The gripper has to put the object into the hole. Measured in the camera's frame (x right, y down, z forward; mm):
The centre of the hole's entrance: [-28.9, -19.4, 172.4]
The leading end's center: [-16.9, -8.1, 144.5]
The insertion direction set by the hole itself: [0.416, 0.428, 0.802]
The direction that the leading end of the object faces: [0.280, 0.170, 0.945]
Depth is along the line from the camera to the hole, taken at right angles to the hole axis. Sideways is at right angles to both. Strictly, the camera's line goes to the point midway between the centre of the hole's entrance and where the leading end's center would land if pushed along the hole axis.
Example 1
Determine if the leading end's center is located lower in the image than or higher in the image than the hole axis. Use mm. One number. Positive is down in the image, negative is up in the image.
+1.1

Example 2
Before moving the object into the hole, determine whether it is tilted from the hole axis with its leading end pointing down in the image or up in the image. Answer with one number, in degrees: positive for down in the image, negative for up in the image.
-6

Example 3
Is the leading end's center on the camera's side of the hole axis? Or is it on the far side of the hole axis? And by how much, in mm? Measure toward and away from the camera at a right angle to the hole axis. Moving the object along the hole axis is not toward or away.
29.8 mm to the camera's side

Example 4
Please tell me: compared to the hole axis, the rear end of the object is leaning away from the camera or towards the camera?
towards
